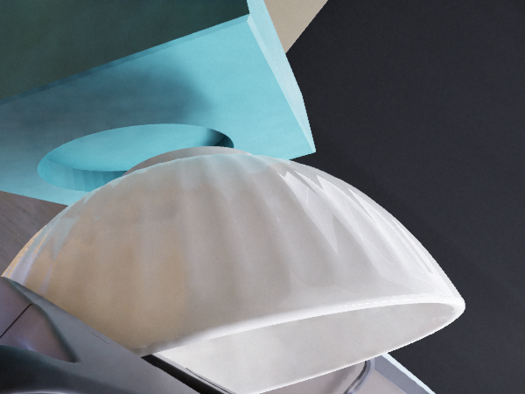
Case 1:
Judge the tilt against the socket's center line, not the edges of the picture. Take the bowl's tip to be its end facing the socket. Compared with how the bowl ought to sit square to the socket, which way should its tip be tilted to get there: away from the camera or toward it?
Toward it
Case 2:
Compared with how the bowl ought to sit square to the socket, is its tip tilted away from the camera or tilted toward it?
Away from the camera
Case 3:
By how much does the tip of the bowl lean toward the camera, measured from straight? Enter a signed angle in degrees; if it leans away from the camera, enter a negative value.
-15.0°
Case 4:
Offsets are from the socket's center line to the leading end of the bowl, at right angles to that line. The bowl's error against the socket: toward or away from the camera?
Toward
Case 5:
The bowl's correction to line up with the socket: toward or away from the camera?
Away
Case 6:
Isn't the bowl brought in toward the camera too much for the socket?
Yes
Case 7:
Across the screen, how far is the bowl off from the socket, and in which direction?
17.0 mm to the right
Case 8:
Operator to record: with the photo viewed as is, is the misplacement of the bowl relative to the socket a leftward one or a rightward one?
Rightward
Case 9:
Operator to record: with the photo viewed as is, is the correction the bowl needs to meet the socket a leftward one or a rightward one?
Leftward
